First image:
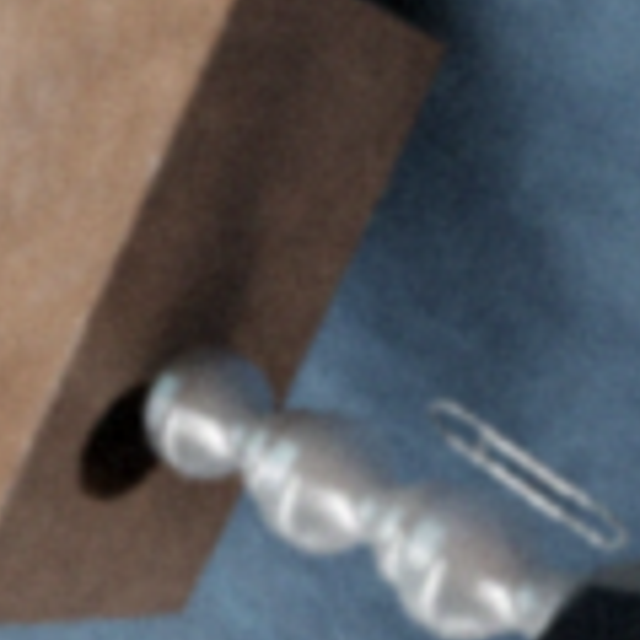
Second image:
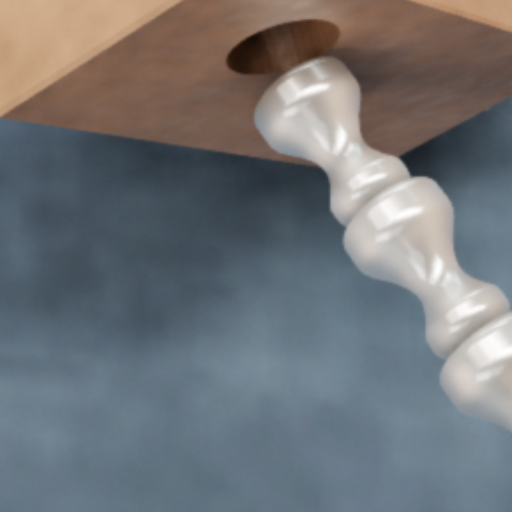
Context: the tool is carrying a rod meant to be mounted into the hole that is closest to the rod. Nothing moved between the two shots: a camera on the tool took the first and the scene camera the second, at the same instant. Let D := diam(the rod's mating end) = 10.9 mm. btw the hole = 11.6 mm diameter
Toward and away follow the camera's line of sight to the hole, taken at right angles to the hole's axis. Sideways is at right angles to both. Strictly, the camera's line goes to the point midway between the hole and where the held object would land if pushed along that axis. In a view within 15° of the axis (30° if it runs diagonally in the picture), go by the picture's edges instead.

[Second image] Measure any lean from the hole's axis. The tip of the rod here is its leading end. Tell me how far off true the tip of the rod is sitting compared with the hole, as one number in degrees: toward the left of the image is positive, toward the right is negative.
18°
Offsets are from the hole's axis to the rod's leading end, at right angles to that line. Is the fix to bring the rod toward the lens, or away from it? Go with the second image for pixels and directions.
Toward the lens, 5.9 mm.
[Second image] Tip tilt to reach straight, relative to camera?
5° toward the camera.
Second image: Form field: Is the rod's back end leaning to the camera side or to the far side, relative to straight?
The back end leans 5° to the camera side.
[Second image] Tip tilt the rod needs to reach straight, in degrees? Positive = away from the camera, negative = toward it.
-5°
